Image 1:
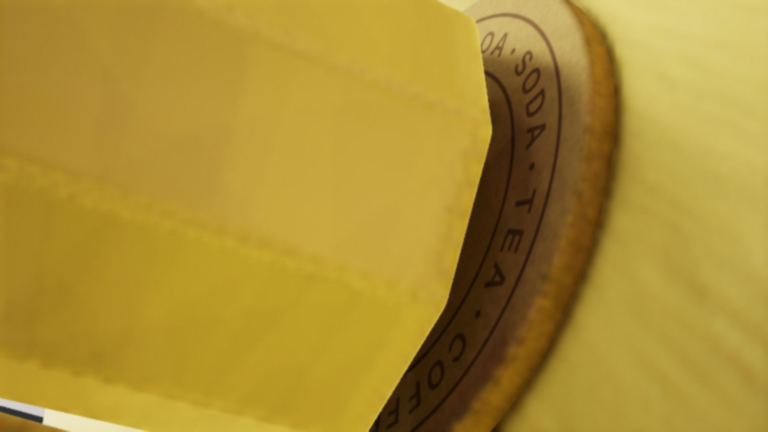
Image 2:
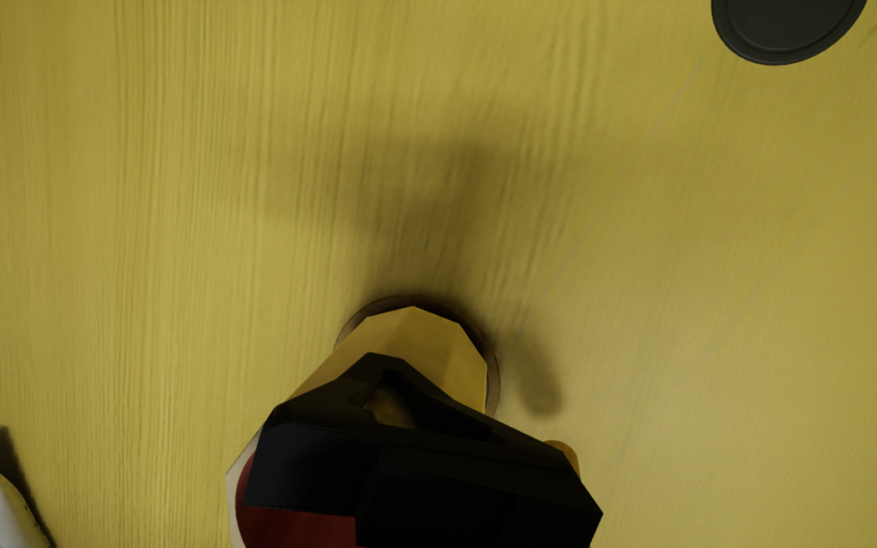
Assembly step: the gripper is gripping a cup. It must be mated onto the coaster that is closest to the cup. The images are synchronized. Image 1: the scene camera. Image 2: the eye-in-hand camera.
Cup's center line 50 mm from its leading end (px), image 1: [79, 130]
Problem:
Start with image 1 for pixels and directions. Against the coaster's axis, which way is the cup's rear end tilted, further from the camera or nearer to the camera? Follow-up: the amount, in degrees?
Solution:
Further, 2°
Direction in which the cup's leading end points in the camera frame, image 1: [0.88, 0.32, 0.35]
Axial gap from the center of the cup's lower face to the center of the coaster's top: 8.7 mm
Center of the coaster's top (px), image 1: [405, 227]
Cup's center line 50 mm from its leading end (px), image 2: [388, 431]
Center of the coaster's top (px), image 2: [411, 381]
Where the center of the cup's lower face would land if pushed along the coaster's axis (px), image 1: [410, 249]
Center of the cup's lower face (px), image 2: [412, 378]
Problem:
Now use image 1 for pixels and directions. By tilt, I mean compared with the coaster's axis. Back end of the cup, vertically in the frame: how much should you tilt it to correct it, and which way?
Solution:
4°, up
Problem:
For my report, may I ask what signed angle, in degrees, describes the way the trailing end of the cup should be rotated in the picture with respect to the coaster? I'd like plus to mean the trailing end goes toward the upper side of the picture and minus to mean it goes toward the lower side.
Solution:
+4°
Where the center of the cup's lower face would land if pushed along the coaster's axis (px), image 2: [416, 371]
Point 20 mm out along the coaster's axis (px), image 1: [309, 185]
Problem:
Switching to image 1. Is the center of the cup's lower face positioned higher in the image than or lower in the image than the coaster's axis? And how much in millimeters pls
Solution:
Lower, 3.4 mm
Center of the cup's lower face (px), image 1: [368, 231]
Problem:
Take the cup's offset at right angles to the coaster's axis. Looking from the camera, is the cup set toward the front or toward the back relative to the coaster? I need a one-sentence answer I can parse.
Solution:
It is set toward the front.
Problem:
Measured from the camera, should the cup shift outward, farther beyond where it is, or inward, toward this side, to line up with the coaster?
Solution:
Outward
